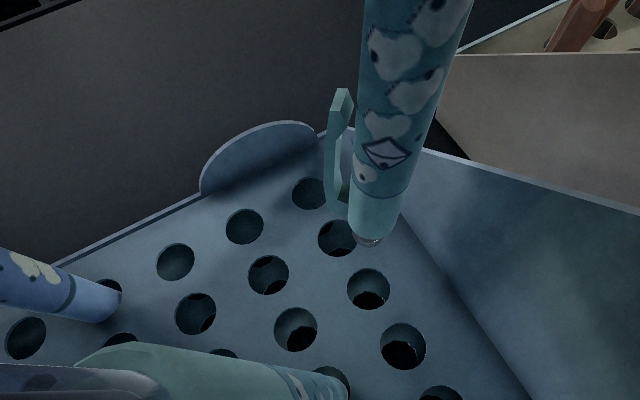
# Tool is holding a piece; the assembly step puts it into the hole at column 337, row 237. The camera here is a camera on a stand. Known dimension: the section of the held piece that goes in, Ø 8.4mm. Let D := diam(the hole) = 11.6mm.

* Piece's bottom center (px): (368, 233)
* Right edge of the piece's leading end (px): (384, 233)
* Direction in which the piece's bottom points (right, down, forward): [0.03, 0.38, 0.92]
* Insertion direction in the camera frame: [0.08, 0.48, 0.88]
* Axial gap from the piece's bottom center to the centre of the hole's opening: 1.18 cm
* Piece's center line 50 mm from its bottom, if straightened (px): (372, 107)
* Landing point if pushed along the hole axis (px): (367, 251)
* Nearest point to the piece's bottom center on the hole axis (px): (335, 219)
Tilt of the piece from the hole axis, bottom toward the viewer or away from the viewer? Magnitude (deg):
Away, 6°
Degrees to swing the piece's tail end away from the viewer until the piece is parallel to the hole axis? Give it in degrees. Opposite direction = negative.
6
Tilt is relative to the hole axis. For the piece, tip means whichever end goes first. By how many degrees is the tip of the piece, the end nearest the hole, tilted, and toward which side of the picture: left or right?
3° to the left
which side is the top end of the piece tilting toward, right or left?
right
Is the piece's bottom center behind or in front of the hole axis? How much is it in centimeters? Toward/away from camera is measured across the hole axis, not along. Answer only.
In front, 0.44 cm
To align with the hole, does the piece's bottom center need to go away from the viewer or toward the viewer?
Away
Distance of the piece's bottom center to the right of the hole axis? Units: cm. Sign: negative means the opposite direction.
0.83
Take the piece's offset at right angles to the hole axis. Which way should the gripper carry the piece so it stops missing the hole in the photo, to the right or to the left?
It should carry it to the left.
